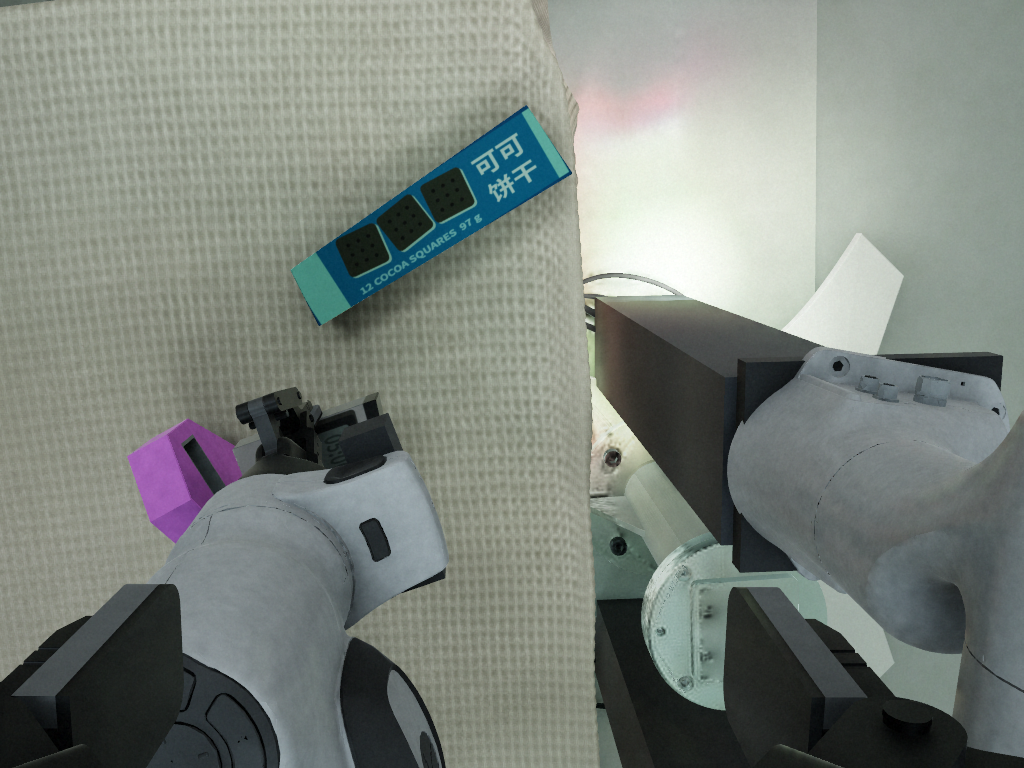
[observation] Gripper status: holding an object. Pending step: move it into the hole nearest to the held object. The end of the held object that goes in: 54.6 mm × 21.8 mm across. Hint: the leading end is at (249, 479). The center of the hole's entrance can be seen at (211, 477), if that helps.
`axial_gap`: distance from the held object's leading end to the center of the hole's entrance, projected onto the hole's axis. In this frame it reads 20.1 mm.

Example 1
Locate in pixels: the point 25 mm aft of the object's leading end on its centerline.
(283, 469)
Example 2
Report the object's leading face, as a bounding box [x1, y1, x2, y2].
[231, 439, 266, 520]
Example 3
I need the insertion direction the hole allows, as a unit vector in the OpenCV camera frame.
[-0.88, 0.48, 0.04]
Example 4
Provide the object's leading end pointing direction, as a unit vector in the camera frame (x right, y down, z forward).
[-0.96, 0.29, 0.03]
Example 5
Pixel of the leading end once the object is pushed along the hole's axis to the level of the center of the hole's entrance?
(224, 493)
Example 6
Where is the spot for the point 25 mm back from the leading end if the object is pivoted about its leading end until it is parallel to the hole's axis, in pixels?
(280, 462)
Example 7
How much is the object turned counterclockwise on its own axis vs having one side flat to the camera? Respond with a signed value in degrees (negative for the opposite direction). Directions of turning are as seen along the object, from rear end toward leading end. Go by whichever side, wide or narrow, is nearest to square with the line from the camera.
15
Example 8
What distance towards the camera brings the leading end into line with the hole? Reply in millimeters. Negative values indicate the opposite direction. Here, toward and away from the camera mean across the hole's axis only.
6.1
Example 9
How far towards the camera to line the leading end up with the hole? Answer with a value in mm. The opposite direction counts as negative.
6.1
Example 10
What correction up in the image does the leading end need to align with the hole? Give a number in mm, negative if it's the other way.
13.9
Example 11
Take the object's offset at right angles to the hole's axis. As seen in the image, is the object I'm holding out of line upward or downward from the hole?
downward
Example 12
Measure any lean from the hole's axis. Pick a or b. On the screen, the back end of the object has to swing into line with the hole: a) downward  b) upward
b
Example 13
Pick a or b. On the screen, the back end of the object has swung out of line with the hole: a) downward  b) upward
a
